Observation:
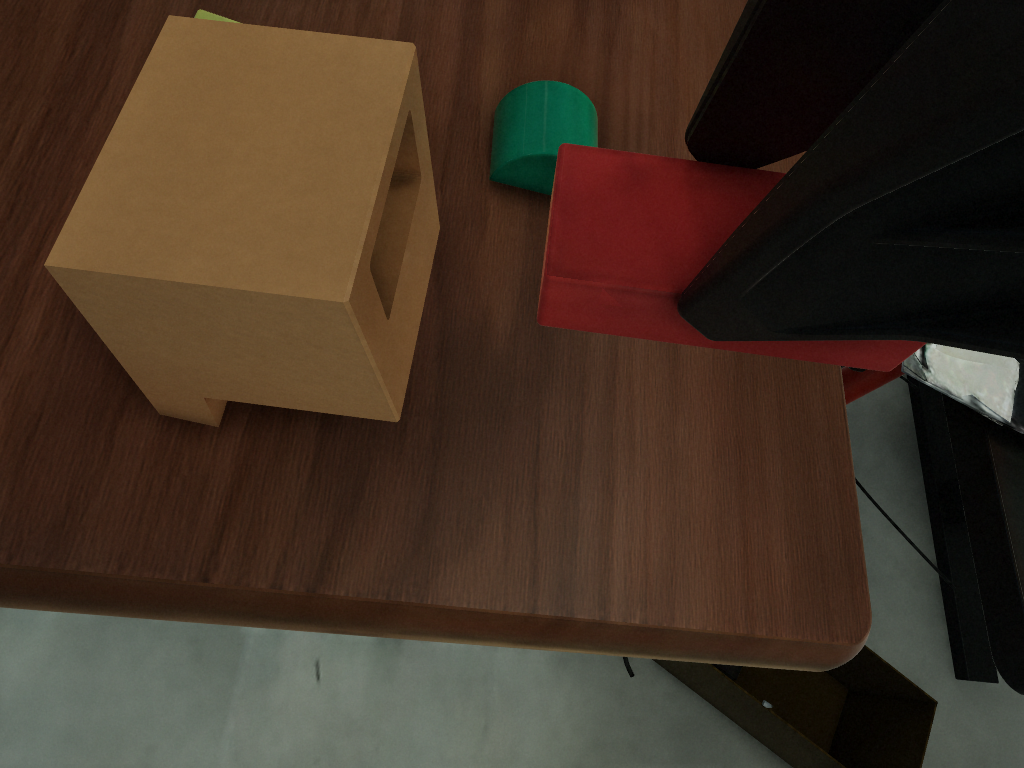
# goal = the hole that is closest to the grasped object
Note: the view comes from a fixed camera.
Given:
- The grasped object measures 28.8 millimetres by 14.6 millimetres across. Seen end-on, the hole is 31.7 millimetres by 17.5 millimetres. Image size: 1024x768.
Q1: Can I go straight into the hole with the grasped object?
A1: No. Roll the grasped object 4° counterclockwise, as seen from its tail end. Then push it straight in.
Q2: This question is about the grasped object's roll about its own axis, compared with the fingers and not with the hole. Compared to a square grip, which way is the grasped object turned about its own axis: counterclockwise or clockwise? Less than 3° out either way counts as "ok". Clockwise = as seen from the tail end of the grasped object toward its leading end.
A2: Clockwise
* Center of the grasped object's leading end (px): [546, 233]
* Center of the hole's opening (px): [398, 216]
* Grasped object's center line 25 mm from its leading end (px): [693, 252]
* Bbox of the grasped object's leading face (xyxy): [534, 138, 559, 327]
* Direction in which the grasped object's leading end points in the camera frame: [-0.99, -0.13, -0.01]
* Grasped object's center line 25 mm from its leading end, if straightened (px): [695, 250]
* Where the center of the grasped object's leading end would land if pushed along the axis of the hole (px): [399, 215]
